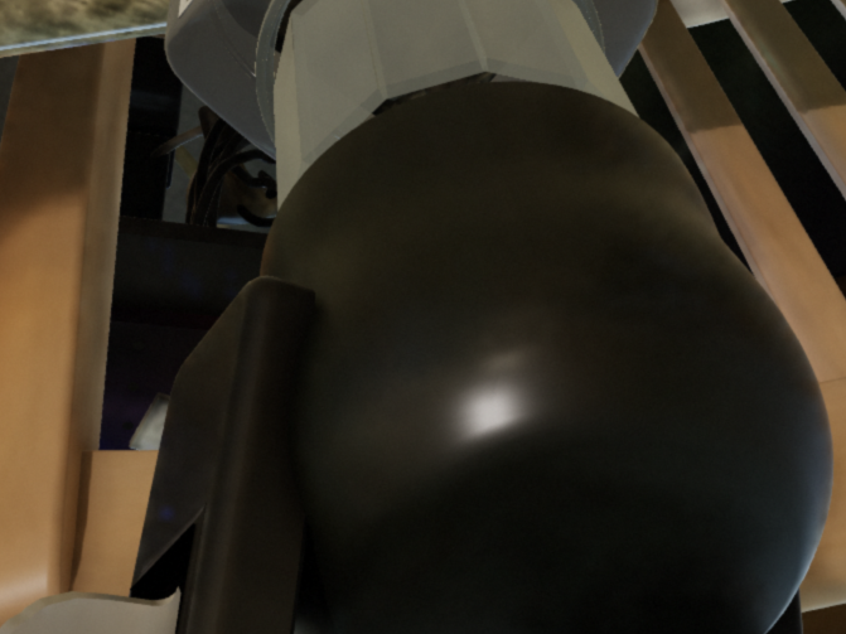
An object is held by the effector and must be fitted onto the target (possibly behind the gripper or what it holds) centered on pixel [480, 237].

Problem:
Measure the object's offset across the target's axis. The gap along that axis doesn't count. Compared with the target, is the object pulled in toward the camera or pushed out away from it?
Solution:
Pushed out
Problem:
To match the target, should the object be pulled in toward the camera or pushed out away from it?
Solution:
Pulled in
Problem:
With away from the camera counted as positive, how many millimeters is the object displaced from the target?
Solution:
3.0 mm
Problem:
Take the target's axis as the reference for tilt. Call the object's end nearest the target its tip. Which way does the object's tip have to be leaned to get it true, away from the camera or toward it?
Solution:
Away
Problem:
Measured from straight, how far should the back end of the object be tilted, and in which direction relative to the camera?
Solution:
3°, toward the camera
